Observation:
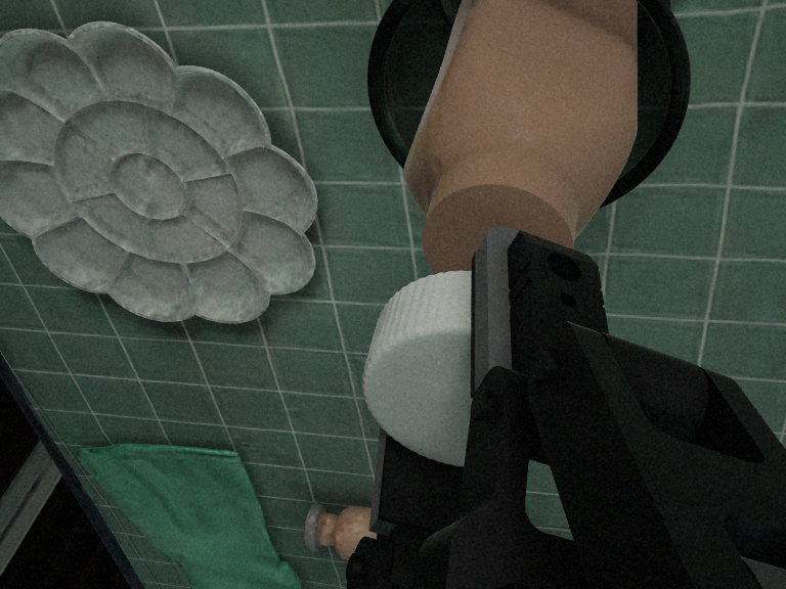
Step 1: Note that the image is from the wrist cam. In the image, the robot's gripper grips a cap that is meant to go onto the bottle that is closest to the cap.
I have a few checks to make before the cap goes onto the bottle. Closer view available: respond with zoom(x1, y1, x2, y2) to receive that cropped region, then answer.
zoom(290, 80, 680, 470)
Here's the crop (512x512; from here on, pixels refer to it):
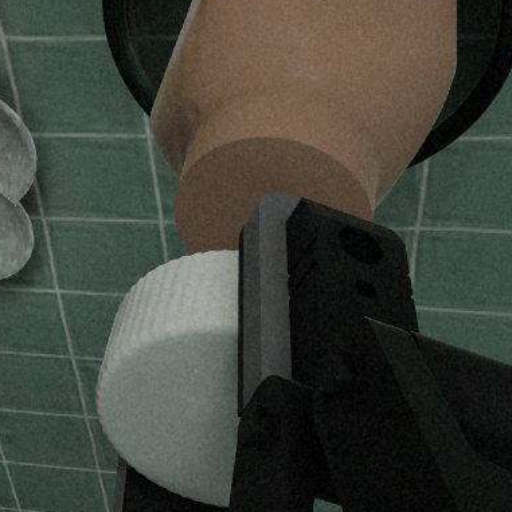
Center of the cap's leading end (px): (242, 350)
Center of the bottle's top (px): (271, 220)
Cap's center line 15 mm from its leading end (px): (229, 422)
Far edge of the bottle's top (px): (257, 291)
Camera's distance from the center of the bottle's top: 19.1 cm
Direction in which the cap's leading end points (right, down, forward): [0.20, -0.65, 0.73]
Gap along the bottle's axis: 30.0 mm
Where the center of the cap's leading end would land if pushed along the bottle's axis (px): (266, 228)
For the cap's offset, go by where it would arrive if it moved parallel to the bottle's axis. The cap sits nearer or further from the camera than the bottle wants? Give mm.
Further, 2.1 mm.
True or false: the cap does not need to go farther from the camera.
True
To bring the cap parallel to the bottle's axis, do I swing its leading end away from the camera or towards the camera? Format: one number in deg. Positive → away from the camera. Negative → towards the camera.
-1.3
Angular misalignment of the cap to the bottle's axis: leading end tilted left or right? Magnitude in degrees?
Left, 0.6 degrees
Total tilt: 1.4 degrees
